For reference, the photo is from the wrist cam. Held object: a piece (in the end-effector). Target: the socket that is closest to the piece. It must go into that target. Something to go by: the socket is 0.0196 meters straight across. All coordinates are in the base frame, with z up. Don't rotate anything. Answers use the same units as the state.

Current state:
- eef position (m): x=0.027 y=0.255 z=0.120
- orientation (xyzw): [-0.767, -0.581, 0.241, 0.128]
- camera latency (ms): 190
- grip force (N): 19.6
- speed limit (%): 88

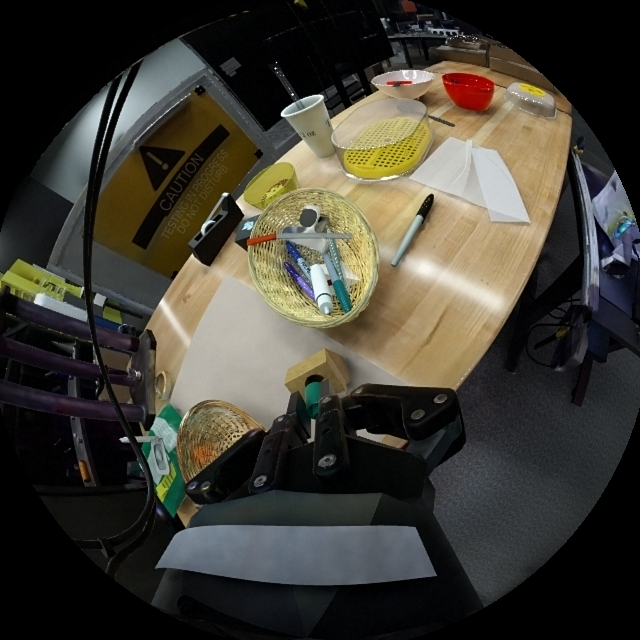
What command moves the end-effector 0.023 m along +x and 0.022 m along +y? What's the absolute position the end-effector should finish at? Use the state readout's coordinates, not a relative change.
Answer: x=0.050 y=0.277 z=0.120
